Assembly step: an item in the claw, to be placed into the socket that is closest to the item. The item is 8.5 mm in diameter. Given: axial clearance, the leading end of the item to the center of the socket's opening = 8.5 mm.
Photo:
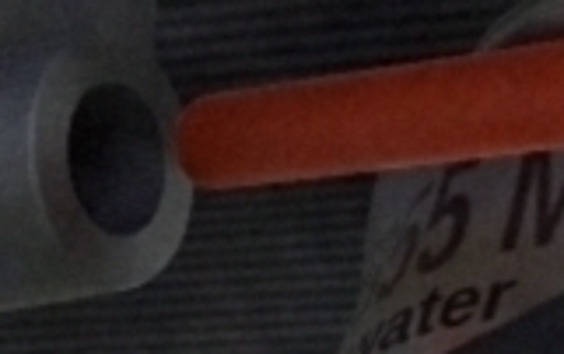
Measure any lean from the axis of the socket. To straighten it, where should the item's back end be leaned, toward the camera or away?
It should be leaned away from the camera.

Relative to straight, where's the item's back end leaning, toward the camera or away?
It's leaning toward the camera.

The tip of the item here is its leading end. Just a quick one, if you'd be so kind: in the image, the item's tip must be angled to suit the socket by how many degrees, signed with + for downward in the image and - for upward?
+2°

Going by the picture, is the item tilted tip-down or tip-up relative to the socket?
tip-up

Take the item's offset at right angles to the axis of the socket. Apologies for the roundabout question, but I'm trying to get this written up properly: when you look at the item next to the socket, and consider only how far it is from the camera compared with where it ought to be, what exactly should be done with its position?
Move it closer to the camera

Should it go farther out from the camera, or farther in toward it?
Farther in toward the camera, 2.2 mm.
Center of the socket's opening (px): [117, 158]
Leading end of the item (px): [211, 141]
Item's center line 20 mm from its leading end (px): [359, 121]
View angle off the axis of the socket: 54°
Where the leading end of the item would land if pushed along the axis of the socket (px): [132, 157]
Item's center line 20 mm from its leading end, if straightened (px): [404, 104]
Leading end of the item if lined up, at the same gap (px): [196, 142]
